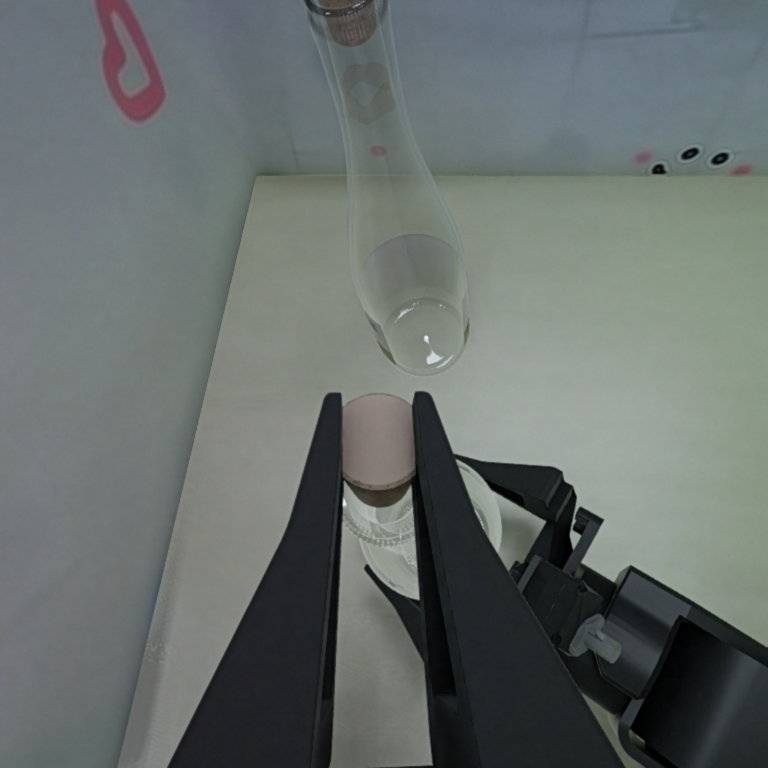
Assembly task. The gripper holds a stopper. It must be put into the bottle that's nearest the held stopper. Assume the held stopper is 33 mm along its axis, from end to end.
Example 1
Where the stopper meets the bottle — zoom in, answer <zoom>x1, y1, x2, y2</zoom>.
<zoom>260, 410, 440, 590</zoom>
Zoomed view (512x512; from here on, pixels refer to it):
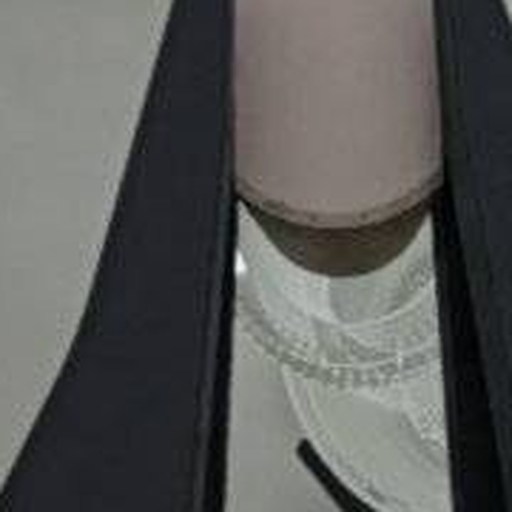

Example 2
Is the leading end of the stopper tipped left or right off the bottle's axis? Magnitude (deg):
left, 9°

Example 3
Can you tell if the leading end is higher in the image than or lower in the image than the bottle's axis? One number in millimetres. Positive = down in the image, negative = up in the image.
-1.9

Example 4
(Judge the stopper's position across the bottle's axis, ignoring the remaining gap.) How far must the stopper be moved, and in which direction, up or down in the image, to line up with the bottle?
1.9 mm down

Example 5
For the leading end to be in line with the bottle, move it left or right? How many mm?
right, 0.1 mm

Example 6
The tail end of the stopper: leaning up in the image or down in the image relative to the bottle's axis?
up

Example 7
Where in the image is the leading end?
(341, 193)

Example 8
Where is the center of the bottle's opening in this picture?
(345, 216)

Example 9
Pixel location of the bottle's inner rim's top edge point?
(346, 104)

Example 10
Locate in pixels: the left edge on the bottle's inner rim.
(235, 218)

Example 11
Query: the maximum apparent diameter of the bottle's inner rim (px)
228 px

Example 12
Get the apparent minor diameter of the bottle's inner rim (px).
220 px

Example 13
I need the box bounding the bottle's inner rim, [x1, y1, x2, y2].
[236, 104, 458, 332]

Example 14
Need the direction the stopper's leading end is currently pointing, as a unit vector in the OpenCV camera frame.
[0.01, 0.42, 0.91]

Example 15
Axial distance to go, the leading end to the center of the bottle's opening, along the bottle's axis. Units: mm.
Hard to tell when looking along the axis: about 0 to 6 mm. A look from the side would settle it.

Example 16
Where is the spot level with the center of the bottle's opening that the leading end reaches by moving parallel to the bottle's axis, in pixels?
(345, 197)

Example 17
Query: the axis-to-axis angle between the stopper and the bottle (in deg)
11°
